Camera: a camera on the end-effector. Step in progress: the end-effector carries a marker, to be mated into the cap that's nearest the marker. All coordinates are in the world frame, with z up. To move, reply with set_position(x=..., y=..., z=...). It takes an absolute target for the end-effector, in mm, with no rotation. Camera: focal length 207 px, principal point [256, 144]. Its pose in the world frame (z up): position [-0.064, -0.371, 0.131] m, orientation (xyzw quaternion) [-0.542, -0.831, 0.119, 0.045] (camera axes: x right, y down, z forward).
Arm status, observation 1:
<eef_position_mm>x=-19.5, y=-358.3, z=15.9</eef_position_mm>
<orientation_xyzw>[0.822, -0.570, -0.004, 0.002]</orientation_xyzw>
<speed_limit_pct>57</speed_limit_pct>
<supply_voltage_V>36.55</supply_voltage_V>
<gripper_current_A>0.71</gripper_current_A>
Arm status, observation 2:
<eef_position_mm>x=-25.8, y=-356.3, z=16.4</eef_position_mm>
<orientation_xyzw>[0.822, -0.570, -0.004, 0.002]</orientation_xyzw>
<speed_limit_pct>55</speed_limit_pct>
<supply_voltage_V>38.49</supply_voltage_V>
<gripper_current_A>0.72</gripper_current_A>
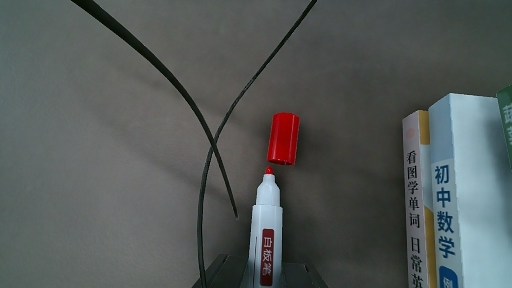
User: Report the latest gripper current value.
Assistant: 0.72 A

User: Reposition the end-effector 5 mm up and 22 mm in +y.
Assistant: set_position(x=-25.8, y=-334.3, z=21.4)

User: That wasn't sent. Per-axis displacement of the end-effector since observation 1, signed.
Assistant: x=-6.3, y=2.0, z=0.5
